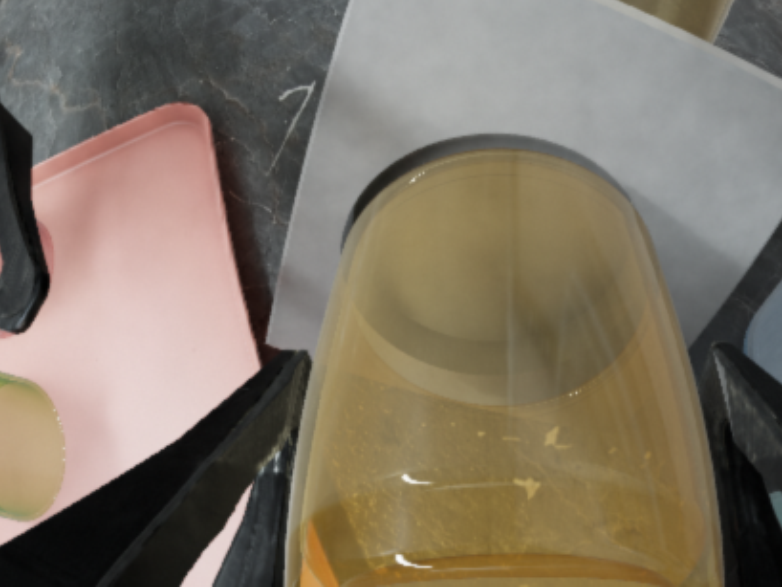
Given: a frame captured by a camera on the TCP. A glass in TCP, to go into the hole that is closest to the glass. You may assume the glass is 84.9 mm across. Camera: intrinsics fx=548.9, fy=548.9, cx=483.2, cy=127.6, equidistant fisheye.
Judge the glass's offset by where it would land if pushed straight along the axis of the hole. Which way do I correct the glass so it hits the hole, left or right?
left

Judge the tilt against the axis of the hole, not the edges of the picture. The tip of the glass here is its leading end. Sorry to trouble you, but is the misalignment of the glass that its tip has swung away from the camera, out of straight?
Yes

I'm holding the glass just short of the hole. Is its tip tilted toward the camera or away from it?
Away from the camera.
